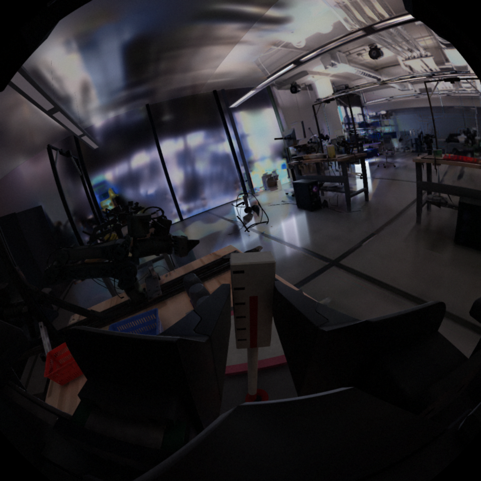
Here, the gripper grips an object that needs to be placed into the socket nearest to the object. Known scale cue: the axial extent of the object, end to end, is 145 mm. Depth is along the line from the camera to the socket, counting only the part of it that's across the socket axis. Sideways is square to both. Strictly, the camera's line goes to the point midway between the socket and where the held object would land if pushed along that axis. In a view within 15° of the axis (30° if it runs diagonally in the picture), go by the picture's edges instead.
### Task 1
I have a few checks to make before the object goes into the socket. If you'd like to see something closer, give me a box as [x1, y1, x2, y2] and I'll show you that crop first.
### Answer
[220, 340, 320, 440]
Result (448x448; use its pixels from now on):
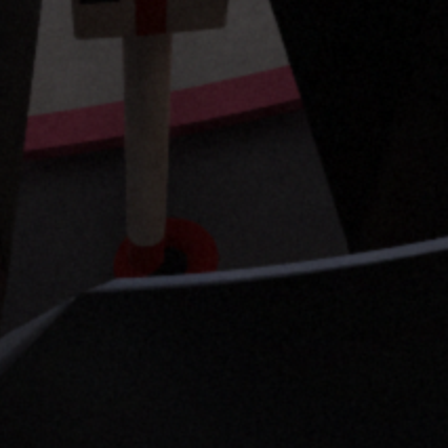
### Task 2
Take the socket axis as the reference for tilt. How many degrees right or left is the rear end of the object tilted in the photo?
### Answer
12° right.
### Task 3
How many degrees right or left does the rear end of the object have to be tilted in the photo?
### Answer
12° left.
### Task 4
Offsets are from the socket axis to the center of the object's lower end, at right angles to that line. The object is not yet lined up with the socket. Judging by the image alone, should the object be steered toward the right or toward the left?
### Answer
Toward the right
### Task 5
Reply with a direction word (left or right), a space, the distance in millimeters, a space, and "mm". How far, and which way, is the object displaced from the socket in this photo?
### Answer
left 4 mm
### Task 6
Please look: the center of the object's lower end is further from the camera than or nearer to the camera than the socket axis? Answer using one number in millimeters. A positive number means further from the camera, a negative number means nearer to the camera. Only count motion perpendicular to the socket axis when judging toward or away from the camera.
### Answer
-2
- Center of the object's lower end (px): (145, 265)
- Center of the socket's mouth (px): (165, 261)
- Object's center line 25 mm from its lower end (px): (146, 212)
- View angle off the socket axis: 26°
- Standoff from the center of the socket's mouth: 7 mm
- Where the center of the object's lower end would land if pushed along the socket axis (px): (152, 277)
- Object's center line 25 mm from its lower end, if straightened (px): (115, 216)
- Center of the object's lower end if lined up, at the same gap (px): (158, 249)
